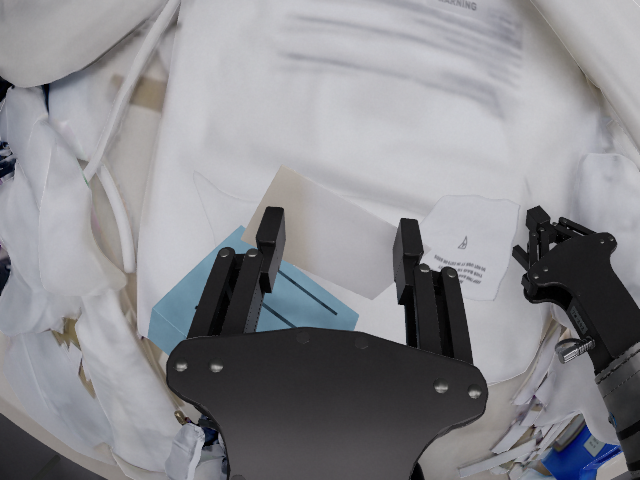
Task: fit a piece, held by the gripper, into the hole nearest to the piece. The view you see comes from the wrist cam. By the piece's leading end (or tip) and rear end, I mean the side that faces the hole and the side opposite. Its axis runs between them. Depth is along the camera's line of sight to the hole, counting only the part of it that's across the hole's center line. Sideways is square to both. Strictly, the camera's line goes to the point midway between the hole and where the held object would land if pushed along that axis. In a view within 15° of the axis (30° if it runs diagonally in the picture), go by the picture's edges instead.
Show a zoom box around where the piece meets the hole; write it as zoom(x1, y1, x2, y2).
zoom(160, 170, 410, 420)
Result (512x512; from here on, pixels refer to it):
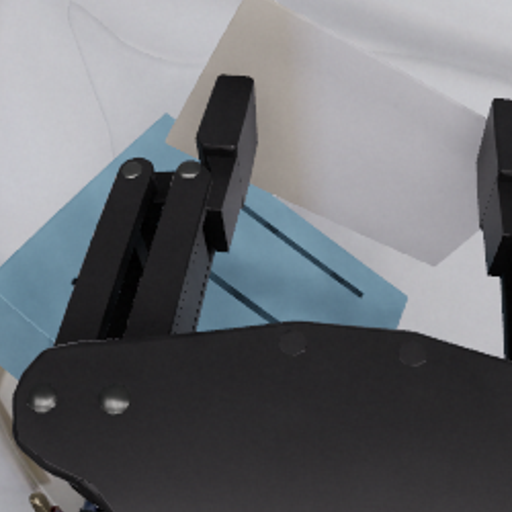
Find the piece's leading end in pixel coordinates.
(308, 209)
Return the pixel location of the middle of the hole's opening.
(232, 291)
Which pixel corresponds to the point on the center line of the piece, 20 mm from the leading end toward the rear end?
(352, 158)
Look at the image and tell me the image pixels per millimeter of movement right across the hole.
3.3
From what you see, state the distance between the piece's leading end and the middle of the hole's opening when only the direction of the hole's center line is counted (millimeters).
52.1
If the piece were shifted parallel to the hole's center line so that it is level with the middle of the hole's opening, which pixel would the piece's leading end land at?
(221, 305)
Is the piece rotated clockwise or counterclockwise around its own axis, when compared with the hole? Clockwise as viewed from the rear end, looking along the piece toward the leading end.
counterclockwise
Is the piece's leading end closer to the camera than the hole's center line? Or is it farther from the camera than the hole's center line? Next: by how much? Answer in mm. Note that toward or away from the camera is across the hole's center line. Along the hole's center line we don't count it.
6.7 mm closer
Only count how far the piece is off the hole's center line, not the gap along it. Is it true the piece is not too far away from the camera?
Yes
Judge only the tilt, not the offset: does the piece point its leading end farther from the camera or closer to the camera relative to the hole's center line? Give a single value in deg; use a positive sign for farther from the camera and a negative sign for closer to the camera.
1
